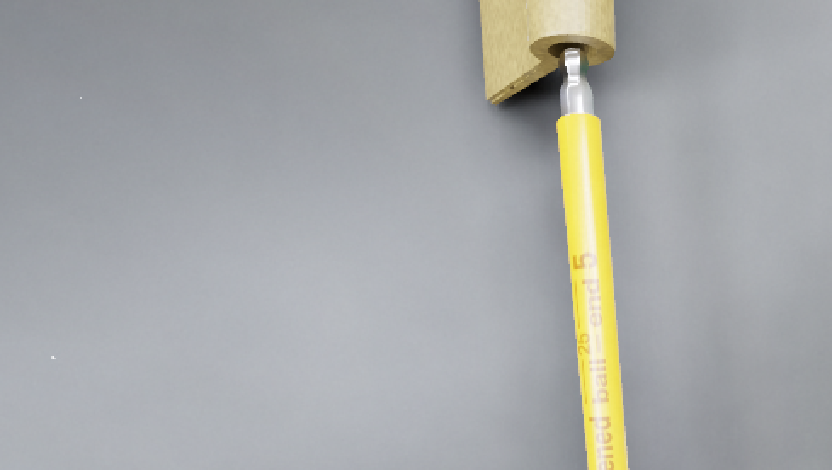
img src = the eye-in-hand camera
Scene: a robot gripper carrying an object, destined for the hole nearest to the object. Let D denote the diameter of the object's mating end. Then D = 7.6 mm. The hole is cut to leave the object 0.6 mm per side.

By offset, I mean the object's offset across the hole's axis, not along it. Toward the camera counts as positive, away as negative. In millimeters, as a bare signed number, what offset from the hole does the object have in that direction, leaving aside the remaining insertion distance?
3.0

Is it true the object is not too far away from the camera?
Yes

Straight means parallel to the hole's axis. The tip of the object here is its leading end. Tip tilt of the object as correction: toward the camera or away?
As correction, the tip should be tilted 5° toward the camera.

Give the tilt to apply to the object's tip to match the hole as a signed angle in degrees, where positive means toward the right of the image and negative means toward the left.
+3°

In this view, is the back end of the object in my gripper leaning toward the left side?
No

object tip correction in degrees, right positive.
3
